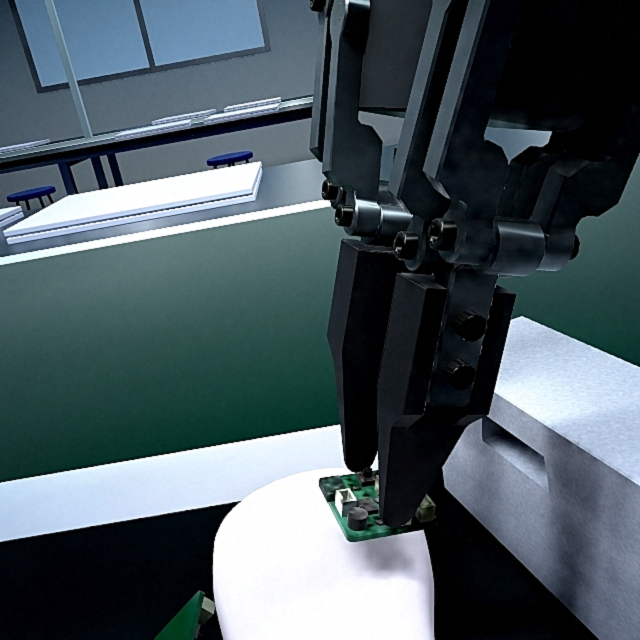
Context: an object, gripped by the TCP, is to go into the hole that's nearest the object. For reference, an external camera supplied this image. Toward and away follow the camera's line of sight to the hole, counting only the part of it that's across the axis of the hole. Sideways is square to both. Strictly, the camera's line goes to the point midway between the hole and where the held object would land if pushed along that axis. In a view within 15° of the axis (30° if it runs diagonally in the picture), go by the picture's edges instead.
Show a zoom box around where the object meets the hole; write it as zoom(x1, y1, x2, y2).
zoom(290, 310, 620, 640)
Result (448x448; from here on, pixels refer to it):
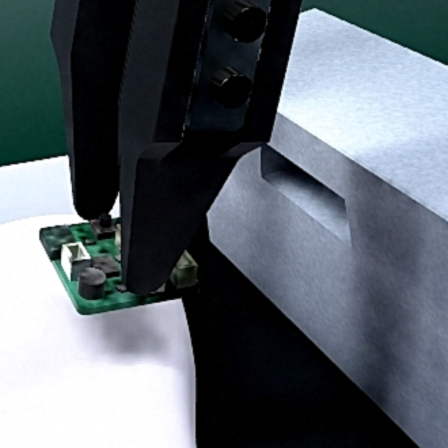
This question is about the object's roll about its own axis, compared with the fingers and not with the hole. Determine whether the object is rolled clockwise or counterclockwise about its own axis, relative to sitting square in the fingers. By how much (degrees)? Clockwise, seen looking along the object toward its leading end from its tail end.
clockwise, 1.6 degrees
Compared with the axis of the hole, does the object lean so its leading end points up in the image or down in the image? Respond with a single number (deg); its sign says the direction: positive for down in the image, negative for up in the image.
11.3
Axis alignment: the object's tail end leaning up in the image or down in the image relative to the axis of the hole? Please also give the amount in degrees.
up, 11.3 degrees
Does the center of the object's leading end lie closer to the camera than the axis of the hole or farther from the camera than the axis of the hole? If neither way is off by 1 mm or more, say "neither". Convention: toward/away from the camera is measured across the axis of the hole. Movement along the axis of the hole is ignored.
neither
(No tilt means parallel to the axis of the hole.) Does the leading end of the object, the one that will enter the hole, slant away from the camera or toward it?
away
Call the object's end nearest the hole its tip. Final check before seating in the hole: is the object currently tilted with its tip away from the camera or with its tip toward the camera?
It is tilted with its tip 5.6° away from the camera.
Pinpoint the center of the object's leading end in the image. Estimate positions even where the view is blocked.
(173, 241)
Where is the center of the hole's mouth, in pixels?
(301, 188)
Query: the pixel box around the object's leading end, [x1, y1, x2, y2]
[146, 199, 202, 290]
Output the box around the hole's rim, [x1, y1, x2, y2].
[260, 143, 351, 246]
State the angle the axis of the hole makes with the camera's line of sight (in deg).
62.1 degrees
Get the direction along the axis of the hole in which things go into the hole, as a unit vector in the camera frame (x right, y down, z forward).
[0.92, -0.28, 0.27]
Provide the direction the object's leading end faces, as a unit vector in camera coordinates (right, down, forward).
[0.95, -0.06, 0.30]
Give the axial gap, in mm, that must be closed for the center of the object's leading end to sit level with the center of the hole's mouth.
28.9 mm
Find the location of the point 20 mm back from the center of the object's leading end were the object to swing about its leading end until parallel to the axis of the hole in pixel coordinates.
(76, 280)
